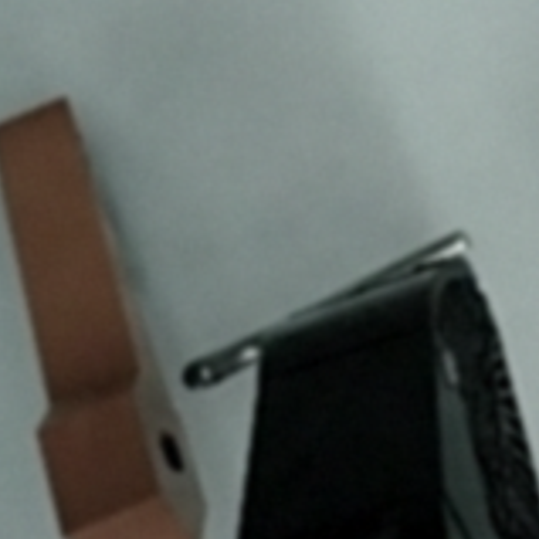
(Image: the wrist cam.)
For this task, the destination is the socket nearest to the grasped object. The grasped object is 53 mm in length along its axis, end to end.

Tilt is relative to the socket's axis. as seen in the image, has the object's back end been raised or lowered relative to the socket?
it's been raised.
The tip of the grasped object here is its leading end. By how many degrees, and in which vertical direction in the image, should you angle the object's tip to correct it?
3° up
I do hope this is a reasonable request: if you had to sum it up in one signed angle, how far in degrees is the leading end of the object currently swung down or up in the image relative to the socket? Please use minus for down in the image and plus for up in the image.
-3°
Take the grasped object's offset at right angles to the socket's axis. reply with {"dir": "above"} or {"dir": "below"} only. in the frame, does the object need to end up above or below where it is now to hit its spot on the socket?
{"dir": "below"}
